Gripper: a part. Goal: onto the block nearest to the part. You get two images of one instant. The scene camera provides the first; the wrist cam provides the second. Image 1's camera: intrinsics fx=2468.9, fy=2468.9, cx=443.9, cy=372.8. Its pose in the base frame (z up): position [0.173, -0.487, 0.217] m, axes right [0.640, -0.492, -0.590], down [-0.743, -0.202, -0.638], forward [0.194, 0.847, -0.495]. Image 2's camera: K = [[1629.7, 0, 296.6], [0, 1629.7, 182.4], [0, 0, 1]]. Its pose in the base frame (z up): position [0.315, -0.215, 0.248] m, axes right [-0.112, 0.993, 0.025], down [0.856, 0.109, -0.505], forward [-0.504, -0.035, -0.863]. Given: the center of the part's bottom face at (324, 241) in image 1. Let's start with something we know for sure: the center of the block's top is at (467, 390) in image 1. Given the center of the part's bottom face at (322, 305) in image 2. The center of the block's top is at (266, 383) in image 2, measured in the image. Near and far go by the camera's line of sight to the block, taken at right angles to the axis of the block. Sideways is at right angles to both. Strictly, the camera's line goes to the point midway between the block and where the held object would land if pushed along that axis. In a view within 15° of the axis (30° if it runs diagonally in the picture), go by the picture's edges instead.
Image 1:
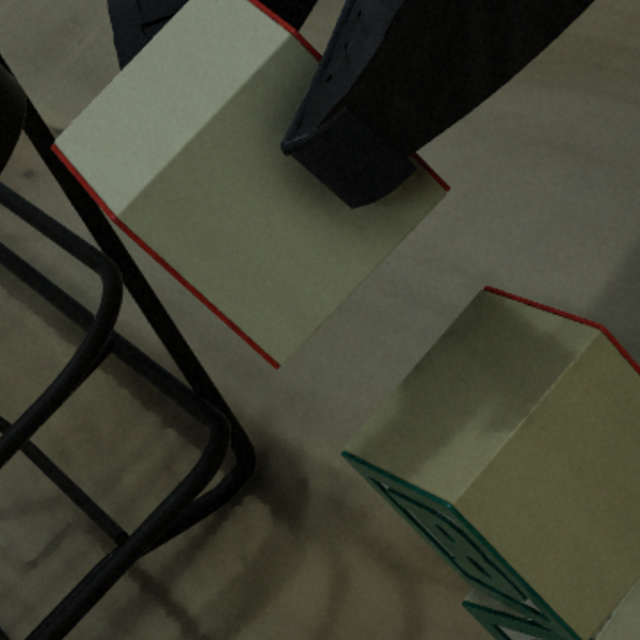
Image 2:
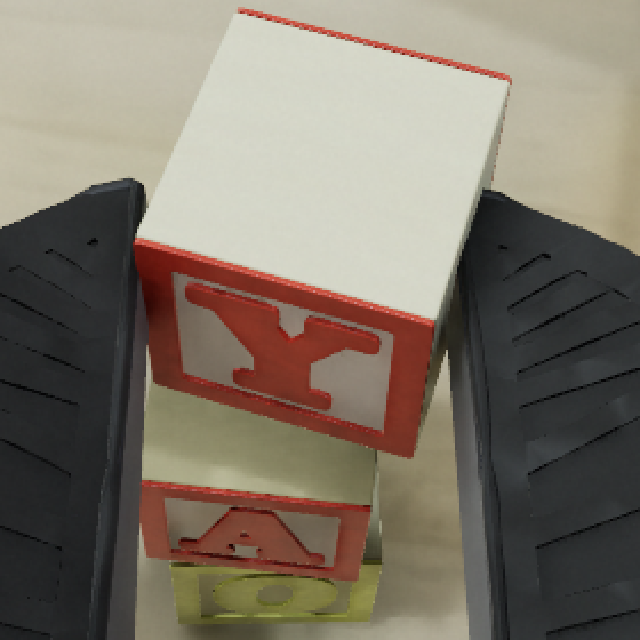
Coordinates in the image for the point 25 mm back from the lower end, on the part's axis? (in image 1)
(189, 111)
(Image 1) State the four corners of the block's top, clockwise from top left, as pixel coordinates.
(484, 282), (605, 323), (447, 509), (337, 453)
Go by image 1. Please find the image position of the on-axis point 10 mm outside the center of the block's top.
(420, 339)
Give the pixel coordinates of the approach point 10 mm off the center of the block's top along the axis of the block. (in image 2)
(267, 350)
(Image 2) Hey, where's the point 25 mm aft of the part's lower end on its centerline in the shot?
(328, 179)
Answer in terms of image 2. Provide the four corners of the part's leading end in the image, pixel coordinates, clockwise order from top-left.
(242, 165), (483, 230), (413, 461), (152, 384)
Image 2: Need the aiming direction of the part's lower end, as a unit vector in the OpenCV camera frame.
[-0.01, 0.56, 0.83]
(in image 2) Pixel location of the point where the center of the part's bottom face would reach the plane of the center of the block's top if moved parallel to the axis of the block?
(314, 396)
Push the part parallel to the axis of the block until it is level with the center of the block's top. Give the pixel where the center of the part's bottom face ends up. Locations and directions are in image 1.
(448, 375)
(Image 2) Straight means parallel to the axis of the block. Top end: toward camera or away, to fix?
toward
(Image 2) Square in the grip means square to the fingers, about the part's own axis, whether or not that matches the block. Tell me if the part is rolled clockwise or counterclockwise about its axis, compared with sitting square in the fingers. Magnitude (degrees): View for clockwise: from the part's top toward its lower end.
Clockwise, 18.3°
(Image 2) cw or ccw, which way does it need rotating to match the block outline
ccw
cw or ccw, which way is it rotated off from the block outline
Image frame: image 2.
cw
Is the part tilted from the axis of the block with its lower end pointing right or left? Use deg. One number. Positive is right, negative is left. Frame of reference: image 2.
1.2
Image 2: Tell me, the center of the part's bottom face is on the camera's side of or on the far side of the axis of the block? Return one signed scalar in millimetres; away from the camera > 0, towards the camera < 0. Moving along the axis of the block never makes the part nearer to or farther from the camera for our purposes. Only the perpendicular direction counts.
-1
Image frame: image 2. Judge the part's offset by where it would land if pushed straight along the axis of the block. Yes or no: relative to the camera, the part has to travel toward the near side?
No
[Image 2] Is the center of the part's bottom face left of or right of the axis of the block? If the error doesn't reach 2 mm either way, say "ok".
Right
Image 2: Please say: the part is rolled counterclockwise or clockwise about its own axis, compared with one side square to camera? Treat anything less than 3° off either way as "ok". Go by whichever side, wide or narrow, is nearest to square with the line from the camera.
Clockwise
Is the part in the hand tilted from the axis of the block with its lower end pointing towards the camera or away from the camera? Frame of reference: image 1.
Away
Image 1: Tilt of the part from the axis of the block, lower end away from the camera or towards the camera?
Away
